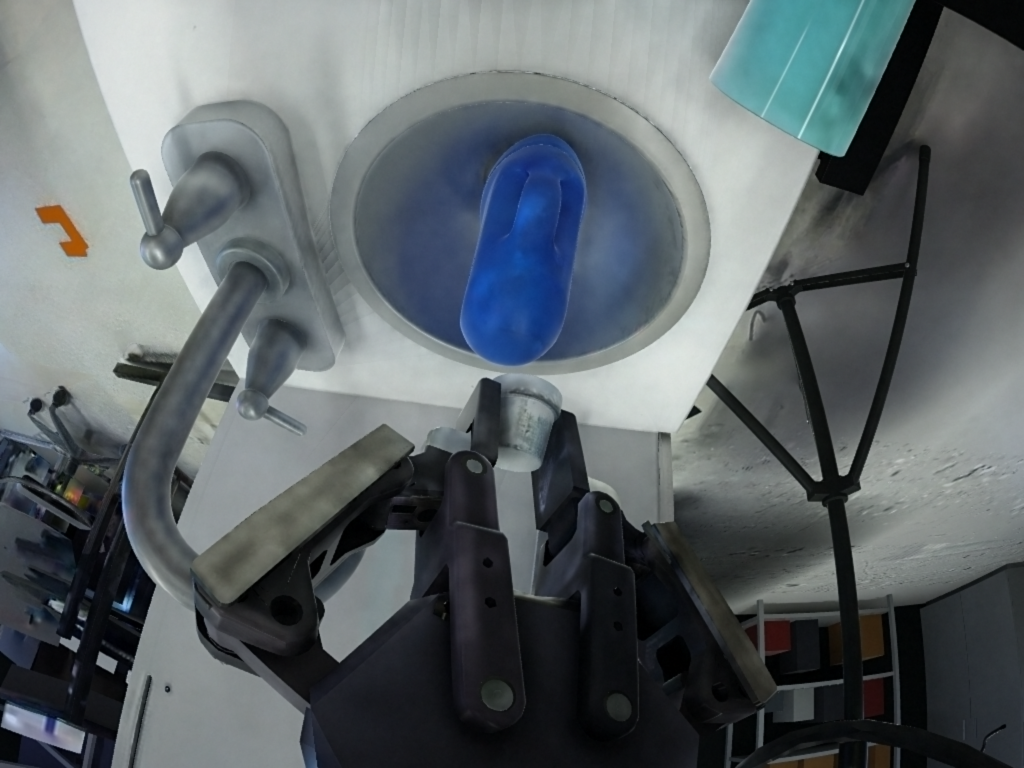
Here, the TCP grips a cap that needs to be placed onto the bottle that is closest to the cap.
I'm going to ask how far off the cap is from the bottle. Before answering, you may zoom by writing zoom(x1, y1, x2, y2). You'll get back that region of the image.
zoom(430, 250, 660, 480)
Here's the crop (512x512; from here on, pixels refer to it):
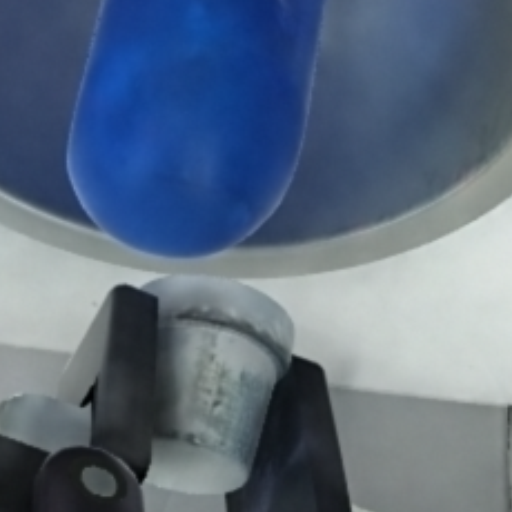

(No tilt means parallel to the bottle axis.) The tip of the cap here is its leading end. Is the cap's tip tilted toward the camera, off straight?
Yes.

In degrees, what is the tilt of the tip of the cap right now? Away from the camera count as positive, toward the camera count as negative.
-4°

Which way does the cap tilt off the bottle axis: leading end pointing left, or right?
Right

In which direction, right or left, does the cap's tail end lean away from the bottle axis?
Left

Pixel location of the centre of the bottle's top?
(174, 215)

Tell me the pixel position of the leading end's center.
(211, 321)

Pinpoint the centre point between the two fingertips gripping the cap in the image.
(190, 372)

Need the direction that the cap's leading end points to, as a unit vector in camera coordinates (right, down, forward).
[0.19, -0.83, 0.53]

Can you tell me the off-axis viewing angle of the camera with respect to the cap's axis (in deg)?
59°

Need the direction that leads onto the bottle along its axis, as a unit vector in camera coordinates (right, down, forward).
[0.12, -0.80, 0.59]

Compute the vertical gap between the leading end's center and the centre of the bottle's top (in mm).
19.9 mm

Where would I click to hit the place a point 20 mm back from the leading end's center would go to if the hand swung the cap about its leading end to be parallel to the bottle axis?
(196, 437)

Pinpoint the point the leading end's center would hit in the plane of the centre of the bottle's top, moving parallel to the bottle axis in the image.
(224, 220)

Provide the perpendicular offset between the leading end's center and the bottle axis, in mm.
8.1 mm
